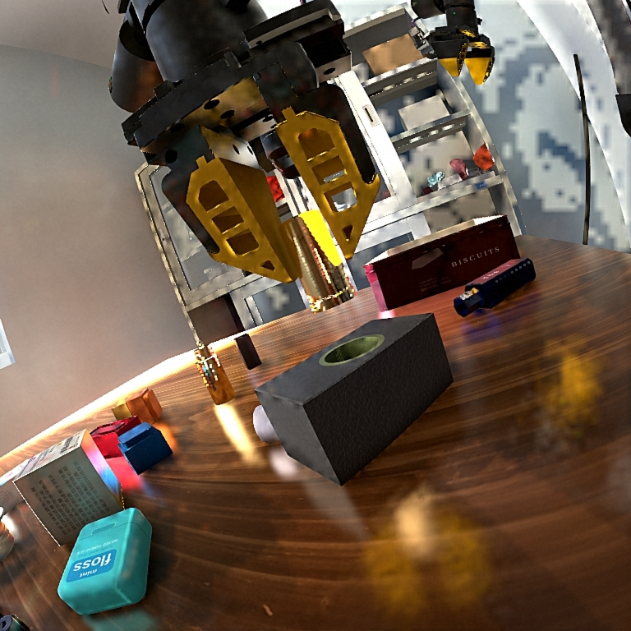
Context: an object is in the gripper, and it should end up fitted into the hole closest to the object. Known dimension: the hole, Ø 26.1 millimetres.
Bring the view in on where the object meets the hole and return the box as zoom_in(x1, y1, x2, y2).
zoom_in(260, 180, 460, 380)
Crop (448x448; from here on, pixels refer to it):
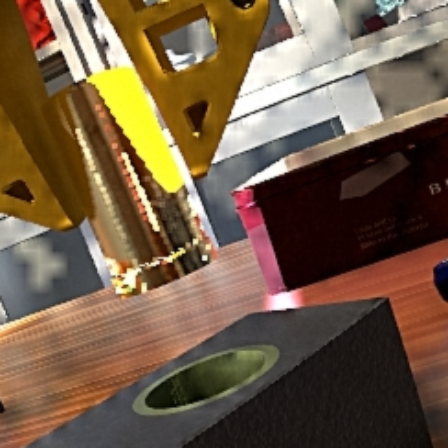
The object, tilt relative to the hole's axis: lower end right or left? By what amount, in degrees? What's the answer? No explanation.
Right, 1 deg
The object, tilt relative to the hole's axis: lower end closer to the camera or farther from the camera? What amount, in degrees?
Closer, 1 deg
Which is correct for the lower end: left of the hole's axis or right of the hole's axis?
Right
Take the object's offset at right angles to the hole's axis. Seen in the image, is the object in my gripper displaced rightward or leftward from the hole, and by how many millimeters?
Rightward, 1 mm
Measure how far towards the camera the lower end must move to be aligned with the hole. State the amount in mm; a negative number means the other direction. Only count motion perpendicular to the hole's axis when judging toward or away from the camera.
3
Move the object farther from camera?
No
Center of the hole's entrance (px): (205, 378)
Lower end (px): (168, 277)
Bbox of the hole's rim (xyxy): [144, 350, 267, 409]
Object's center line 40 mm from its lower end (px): (89, 92)
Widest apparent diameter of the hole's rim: 131 px
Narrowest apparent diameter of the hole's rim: 36 px
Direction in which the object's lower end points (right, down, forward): [0.39, 0.91, 0.12]
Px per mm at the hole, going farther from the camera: 1.4
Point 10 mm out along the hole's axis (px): (187, 332)
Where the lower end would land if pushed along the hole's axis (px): (206, 372)
